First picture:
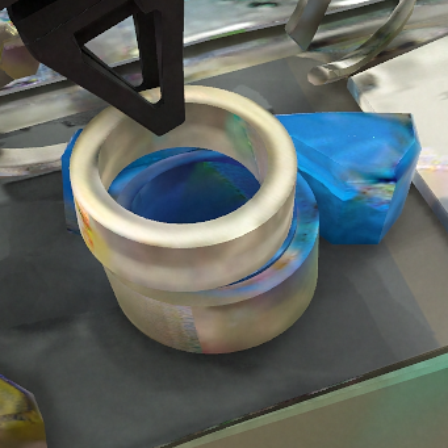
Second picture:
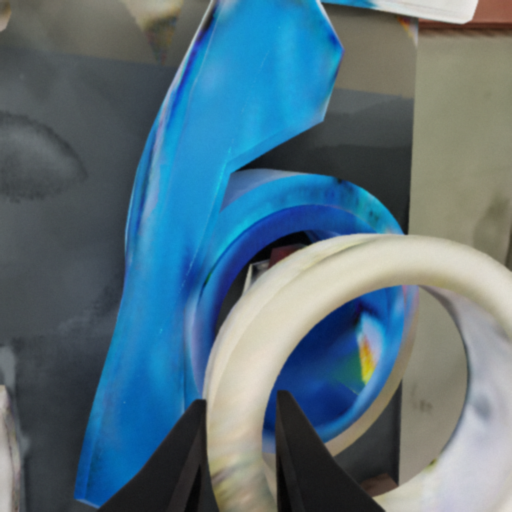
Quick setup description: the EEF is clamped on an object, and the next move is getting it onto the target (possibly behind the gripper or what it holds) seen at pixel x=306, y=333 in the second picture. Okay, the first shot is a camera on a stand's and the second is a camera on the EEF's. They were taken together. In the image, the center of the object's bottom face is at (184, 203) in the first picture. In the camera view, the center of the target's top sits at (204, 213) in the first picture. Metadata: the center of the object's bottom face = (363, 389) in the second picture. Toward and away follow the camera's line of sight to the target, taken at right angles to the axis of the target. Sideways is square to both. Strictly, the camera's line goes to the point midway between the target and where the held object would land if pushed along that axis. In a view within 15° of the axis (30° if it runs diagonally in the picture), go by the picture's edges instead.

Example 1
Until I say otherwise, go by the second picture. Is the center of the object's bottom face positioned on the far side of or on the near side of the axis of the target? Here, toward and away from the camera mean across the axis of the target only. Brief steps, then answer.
The second picture: leading end at (363, 389), target at (306, 333)
The first picture: leading end at (184, 203), target at (204, 213)
Let g be the gap along the axis, d the offset away from the second picture's camera, and s the offset downward in the second picture
s ≈ 3.7 mm
In the second picture it looks 23.9 mm out along the axis: 0.53 g + 0.85 d - 0.02 s = 23.9
In the first picture it looks 5.2 mm out along the axis: 0.6 g - 0.74 d + 0.3 s = 5.2
Solving: g = 23.5 mm, d = 13.5 mm
Answer: Far side

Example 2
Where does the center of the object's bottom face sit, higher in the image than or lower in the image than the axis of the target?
Lower

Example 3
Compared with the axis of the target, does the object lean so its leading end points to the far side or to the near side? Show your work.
If it were straight, the object would be seen about 41° from end-on
It's seen about 35° from end-on
Its rear end leans 41 - 35 = 6° to the near side, so its leading end points to the far side
Answer: Far side

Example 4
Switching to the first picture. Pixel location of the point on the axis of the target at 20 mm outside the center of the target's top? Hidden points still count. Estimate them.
(202, 187)

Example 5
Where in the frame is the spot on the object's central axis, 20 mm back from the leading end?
(183, 170)

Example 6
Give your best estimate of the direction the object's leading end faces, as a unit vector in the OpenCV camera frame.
[0.04, 0.62, 0.78]

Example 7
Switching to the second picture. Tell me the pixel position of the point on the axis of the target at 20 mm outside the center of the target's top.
(334, 353)

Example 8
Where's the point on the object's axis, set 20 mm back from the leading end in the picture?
(400, 418)

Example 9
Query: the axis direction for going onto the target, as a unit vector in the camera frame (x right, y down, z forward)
[-0.33, -0.14, 0.93]

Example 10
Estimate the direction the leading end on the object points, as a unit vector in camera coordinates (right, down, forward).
[-0.24, -0.09, 0.97]

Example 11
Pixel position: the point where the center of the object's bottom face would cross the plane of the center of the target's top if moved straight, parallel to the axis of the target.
(326, 361)

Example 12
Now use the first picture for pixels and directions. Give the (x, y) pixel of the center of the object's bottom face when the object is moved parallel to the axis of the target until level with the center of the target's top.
(187, 234)

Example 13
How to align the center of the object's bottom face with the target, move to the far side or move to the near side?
Far side

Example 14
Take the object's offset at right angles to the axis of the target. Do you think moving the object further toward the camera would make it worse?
Yes

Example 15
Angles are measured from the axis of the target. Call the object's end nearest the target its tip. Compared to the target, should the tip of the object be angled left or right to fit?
Right.

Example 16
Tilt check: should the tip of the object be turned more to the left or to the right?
right

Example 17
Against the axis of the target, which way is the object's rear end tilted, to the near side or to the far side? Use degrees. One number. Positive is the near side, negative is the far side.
-6

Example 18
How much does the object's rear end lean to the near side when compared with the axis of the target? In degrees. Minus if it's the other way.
-6
